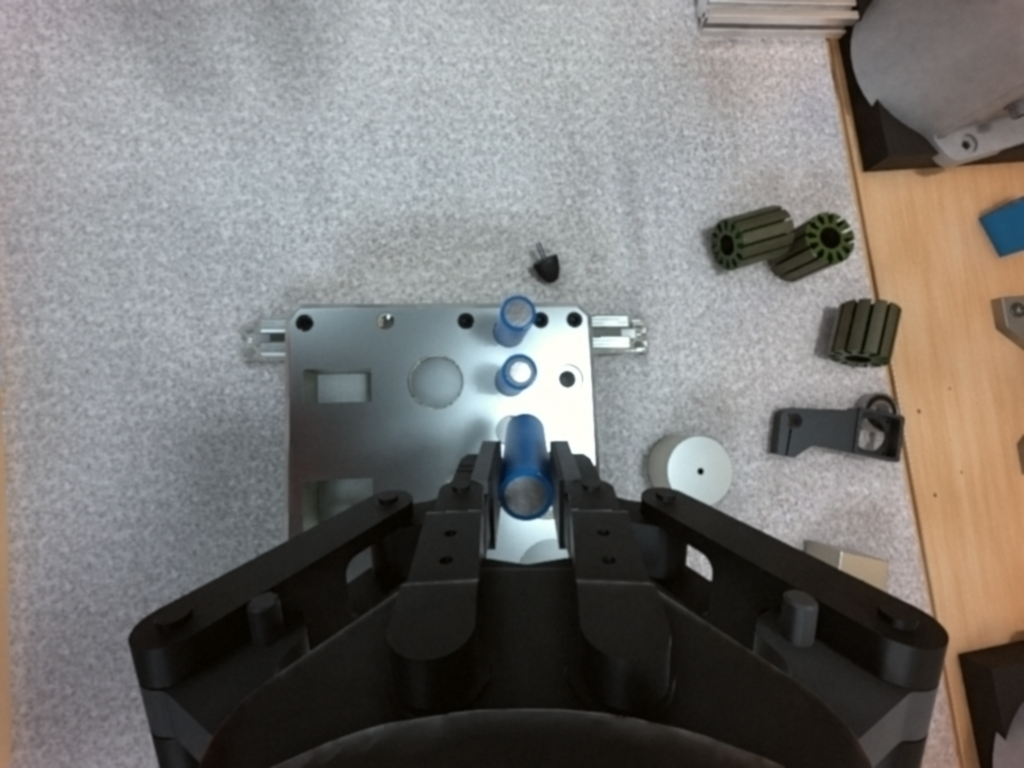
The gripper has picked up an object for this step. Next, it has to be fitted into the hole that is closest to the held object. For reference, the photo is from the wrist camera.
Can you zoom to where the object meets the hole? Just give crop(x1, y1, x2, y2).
crop(470, 380, 610, 520)
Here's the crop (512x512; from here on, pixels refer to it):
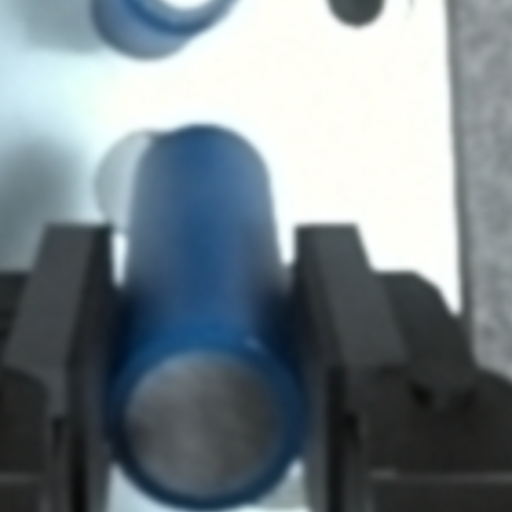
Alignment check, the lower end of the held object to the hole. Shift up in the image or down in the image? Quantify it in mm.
0.9 mm down
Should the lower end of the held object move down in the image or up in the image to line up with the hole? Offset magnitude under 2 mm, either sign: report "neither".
neither
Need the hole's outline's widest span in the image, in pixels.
116
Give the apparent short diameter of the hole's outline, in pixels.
112
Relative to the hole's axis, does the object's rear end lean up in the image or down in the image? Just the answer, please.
down
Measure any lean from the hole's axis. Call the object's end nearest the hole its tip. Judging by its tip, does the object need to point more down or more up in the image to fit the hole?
down
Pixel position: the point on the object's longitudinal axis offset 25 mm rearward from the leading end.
(203, 260)
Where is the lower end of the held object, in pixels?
(203, 186)
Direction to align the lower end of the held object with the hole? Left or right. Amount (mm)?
0.2 mm right
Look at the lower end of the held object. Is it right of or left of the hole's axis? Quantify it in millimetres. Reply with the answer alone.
0.2 mm left
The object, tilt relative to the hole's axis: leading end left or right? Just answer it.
right
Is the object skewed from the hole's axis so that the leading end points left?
no
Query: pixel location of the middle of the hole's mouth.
(155, 186)
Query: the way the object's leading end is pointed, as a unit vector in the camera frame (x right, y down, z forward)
[0.03, -0.22, 0.97]
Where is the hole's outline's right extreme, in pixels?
(212, 186)
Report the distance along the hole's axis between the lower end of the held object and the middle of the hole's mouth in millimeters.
Hard to tell when looking along the axis: probably 54 to 81 mm. A side view would help.
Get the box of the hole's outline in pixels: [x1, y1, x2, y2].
[99, 130, 211, 243]
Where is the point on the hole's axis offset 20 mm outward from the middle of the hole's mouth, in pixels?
(169, 188)
